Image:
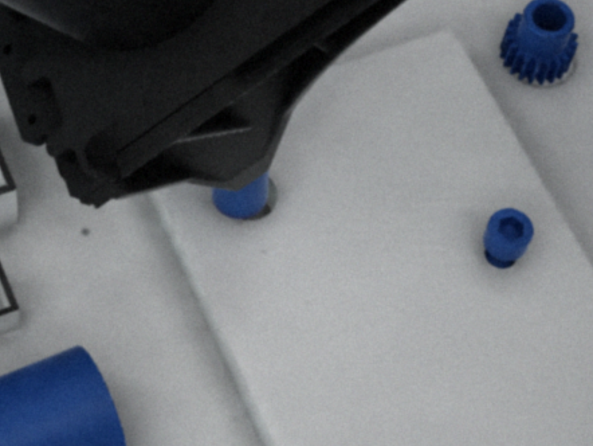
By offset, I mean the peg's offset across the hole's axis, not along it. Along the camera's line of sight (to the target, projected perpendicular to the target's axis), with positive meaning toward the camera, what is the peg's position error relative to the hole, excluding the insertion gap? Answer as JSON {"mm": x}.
{"mm": 2.5}

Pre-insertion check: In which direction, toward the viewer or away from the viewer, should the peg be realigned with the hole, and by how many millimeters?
Away from the viewer, 2.5 mm

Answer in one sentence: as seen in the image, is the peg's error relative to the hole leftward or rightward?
Its error is leftward.

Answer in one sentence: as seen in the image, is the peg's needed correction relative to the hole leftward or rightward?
Its needed correction is rightward.

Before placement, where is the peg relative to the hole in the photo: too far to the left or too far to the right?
It's too far to the left.
